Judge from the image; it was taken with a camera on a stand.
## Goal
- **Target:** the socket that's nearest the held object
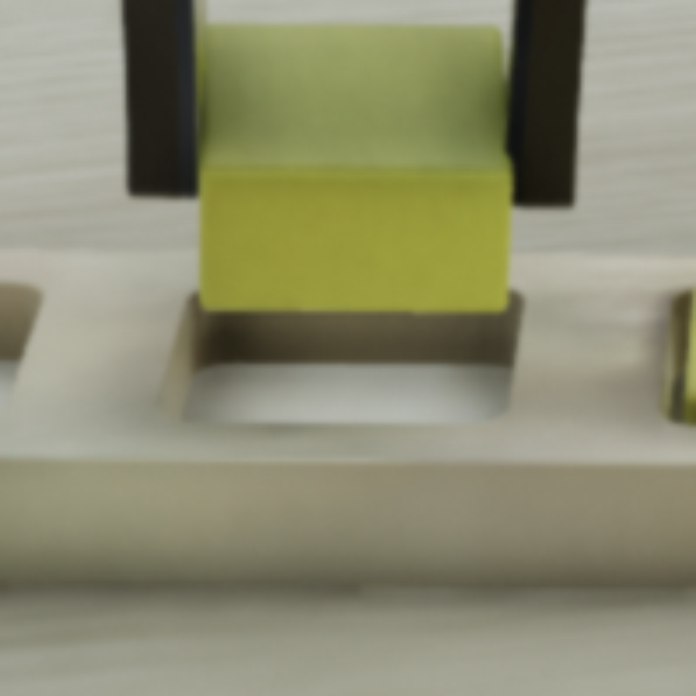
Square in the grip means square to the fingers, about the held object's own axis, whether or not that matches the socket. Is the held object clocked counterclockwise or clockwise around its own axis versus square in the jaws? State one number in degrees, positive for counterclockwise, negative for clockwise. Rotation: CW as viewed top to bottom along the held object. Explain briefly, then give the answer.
Across its bottom, its midline runs from (199, 235) to (502, 238)
Square in the fingers, that would run from (200, 232) to (502, 241)
So it's rolled about 2° counterclockwise
Answer: +2

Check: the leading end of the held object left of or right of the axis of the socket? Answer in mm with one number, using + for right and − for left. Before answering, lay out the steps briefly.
Bottom at (351, 236), socket at (343, 351)
Gap along the axis ≈ 13.7 mm
Pushed straight in, it lands at (355, 360)
Its miss has a component of 11.1 px right
Scale that way ≈ 9.76 px/mm
Offset = 11.1 / 9.76 = 1.1 mm
Answer: +1.1

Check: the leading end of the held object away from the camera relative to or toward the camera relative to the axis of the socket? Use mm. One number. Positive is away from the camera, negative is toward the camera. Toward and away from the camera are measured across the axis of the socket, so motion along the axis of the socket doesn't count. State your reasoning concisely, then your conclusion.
Bottom at (351, 236), socket at (343, 351)
Gap along the axis ≈ 13.7 mm
Pushed straight in, it lands at (355, 360)
Its miss has a component of 9.4 px toward the camera
Scale that way ≈ 3.85 px/mm
Offset = 9.4 / 3.85 = 2.4 mm
Answer: -2.4

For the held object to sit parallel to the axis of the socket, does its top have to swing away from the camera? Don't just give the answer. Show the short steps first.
Bottom at (351, 236)
10 mm back along its center line: (353, 151)
If it were straight, that would be at (348, 144)
The difference has a component of 5.5 px toward the camera
At about 3.61 px/mm, that's 5.5 / 3.61 = 1.5 mm
Its top leans asin(1.5 / 10) = 9° that way, so its bottom points away from the camera
Answer: Yes

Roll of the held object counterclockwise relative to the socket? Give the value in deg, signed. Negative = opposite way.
+6

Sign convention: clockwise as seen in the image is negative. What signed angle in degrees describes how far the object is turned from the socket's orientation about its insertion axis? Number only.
6

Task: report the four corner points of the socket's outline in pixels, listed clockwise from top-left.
(191, 282), (527, 285), (505, 424), (151, 420)

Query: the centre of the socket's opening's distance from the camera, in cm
62.8 cm

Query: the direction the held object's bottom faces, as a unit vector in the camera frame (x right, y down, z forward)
[-0.03, 0.83, 0.55]
